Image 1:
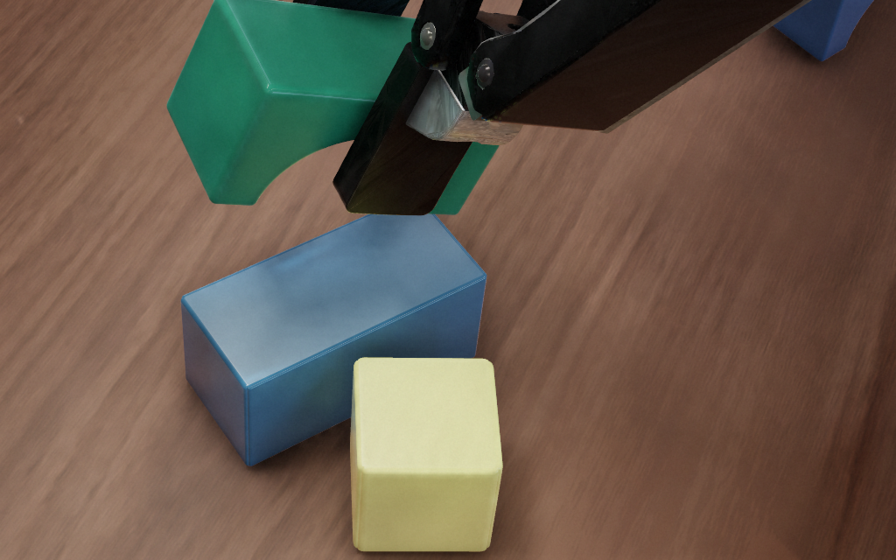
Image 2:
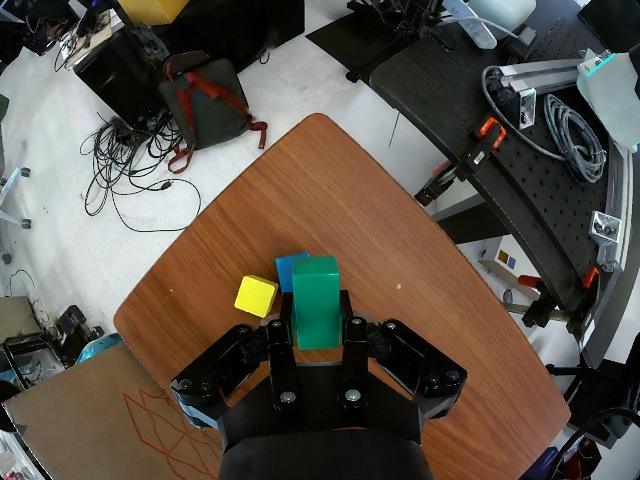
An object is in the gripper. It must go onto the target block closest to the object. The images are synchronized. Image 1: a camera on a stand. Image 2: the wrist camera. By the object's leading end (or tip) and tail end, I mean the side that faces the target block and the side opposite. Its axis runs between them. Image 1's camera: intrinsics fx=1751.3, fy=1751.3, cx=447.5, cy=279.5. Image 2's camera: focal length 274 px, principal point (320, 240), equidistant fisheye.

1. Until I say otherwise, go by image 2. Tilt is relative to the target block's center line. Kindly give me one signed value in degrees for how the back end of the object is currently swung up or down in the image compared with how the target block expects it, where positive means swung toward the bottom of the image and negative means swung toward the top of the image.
+23.9°

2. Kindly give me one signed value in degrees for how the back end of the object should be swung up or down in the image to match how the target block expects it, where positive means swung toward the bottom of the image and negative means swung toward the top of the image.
-23.9°

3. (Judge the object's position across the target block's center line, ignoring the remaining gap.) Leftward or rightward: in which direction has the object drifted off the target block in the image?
Rightward

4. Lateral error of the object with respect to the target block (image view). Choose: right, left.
Right

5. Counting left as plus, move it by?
14 mm

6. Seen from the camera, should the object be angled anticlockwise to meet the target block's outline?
Yes

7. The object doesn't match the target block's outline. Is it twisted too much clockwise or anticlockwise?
clockwise

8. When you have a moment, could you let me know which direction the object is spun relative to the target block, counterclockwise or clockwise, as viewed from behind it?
Clockwise
